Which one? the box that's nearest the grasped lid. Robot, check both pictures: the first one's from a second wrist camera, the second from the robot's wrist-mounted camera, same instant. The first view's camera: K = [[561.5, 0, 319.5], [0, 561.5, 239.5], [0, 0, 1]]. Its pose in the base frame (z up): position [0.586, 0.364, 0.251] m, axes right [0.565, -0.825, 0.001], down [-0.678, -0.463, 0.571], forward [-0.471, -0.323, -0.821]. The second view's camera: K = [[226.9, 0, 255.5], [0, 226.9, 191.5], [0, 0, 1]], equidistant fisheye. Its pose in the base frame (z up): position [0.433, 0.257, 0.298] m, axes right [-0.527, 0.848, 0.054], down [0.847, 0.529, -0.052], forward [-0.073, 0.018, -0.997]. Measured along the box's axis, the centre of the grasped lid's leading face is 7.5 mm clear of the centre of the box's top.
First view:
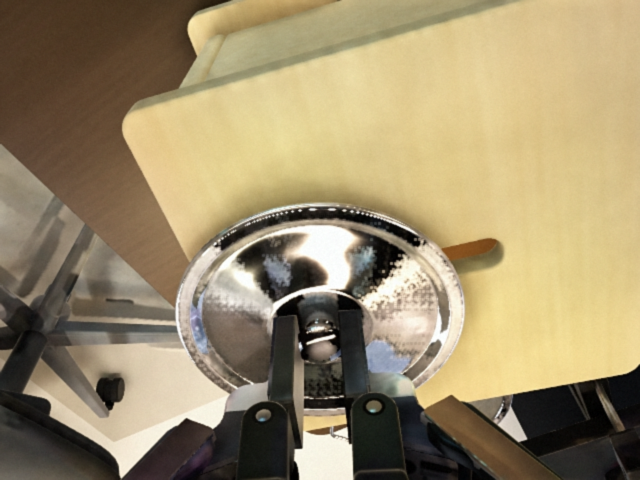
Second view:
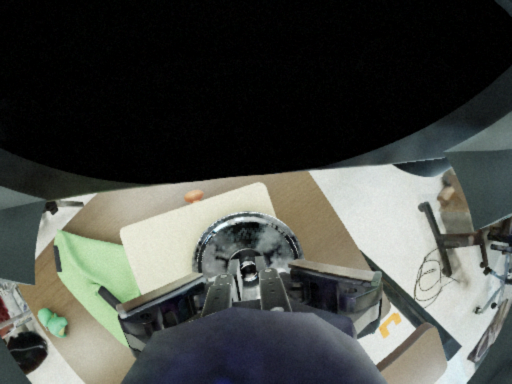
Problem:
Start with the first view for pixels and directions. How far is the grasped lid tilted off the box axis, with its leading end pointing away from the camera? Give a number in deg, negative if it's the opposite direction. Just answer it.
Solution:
-1

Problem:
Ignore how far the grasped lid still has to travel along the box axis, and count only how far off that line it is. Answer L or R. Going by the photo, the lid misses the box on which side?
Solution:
L

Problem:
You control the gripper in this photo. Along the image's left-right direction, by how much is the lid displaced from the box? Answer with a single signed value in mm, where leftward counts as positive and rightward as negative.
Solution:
+35.4 mm

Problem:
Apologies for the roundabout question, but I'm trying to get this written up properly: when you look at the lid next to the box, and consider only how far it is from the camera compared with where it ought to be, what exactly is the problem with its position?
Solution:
It's too far from the camera

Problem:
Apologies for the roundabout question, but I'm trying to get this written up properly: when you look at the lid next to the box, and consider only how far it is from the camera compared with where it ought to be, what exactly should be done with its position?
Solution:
Move it closer to the camera
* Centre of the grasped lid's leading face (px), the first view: (320, 321)
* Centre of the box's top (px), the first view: (419, 265)
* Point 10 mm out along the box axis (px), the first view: (424, 284)
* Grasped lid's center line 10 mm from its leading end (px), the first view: (320, 342)
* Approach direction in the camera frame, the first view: [0.00, -0.57, 0.82]
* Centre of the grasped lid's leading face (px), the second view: (248, 267)
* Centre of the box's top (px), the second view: (212, 285)
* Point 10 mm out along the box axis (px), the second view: (211, 289)
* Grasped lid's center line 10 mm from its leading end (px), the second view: (248, 270)
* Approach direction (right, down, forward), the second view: [-0.05, 0.05, 1.00]
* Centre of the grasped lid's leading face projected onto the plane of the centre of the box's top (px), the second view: (248, 265)
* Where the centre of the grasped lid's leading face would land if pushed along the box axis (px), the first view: (320, 306)

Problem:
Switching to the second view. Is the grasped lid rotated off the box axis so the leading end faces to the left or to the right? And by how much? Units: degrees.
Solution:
Right, 1°
